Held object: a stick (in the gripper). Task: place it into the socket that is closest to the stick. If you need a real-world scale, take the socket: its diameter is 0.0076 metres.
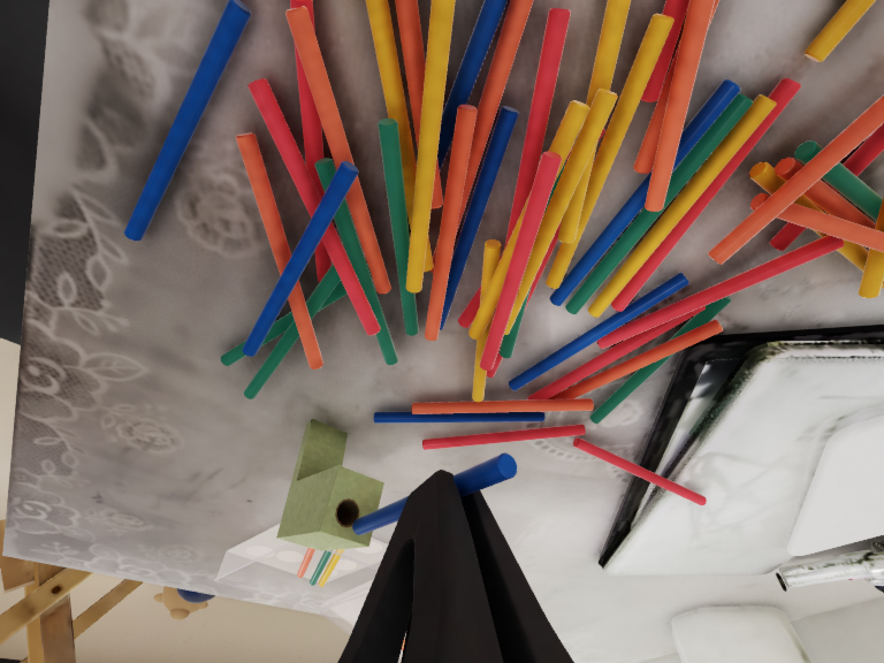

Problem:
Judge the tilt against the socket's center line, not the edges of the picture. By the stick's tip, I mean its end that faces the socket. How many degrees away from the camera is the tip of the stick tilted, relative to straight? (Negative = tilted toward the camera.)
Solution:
6°
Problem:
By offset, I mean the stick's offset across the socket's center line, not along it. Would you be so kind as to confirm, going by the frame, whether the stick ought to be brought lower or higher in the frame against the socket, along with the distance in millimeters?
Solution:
Higher, 5 mm
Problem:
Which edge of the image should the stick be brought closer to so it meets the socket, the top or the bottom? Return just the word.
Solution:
top
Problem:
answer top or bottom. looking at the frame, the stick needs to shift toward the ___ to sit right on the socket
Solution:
top
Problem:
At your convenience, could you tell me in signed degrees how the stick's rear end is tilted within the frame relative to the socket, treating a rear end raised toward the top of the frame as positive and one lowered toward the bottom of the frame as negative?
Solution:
+5°
